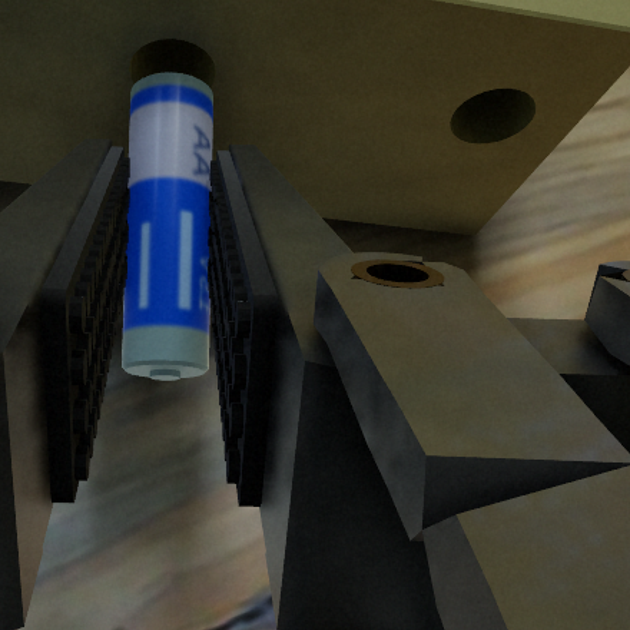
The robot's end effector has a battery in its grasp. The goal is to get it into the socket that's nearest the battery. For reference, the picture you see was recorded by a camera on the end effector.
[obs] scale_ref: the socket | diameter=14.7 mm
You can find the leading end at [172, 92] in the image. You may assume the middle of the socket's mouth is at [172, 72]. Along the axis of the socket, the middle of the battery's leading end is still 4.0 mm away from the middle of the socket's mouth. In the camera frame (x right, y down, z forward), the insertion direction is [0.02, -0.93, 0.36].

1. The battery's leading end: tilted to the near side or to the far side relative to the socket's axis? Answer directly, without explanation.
Near side
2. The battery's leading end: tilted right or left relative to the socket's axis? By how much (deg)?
Left, 1°
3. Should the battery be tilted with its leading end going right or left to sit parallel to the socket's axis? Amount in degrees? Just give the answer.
Right, 1°
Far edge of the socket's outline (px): [171, 102]
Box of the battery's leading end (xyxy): [130, 70, 213, 113]
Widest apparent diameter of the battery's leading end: 83 px
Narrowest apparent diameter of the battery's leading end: 43 px
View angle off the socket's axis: 47°
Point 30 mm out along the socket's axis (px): [166, 222]
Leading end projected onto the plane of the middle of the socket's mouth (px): [172, 74]
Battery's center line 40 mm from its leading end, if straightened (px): [163, 303]
